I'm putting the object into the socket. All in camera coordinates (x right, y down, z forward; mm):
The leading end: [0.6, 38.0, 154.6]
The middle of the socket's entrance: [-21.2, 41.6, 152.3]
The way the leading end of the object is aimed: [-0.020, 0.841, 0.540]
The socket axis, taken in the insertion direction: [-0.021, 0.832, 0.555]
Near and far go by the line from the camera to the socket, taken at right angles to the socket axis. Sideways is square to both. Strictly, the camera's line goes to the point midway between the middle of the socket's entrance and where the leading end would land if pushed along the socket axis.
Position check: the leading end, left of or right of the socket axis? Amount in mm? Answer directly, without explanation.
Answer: Right, 21.9 mm

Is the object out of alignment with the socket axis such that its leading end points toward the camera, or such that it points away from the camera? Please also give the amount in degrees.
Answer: Toward, 1 degree

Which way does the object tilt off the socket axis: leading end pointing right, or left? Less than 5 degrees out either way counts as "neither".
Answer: neither

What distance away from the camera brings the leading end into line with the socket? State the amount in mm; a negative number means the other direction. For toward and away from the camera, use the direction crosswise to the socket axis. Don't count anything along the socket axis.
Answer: -2.3
